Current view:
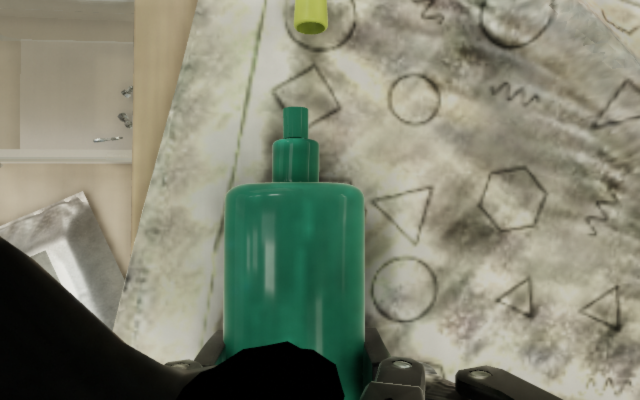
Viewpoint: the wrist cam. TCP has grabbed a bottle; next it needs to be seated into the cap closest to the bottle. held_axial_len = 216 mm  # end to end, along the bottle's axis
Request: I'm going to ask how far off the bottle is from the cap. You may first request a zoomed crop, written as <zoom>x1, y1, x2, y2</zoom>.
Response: <zoom>180, 10, 390, 220</zoom>
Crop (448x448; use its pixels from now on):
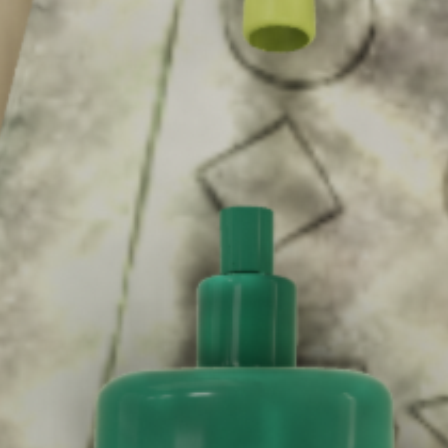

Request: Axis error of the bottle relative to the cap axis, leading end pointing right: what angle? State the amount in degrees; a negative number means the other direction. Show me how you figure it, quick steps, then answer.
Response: Leading end at (246,212)
30 mm back along its center line: (246,401)
If it were straight, that would be at (245,401)
The difference has a component of 1.4 px right
At about 6.35 px/mm, that's 1.4 / 6.35 = 0.2 mm
Its rear end leans asin(0.2 / 30) = 0° that way
Answer: 0

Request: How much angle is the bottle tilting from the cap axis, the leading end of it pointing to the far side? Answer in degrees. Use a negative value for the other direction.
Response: 0

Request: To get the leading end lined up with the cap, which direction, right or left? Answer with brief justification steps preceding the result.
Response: Leading end at (246,212), cap at (279,38)
Gap along the axis ≈ 28.5 mm
Pushed straight in, it lands at (248,33)
Its miss has a component of 31.0 px left
Scale that way ≈ 6.26 px/mm
Offset = 31.0 / 6.26 = 5.0 mm
Answer: right

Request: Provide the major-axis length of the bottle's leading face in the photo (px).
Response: 55 px

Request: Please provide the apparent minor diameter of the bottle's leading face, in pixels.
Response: 13 px

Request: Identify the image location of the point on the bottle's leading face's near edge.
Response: (246,205)

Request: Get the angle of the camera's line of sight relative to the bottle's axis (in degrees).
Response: 76 degrees

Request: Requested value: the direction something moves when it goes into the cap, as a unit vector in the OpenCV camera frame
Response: [0.01, -1.00, 0.01]

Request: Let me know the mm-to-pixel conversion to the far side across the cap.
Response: 2.7

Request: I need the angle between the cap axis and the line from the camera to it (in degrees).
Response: 66 degrees

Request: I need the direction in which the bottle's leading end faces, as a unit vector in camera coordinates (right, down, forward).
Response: [0.00, -1.00, 0.02]
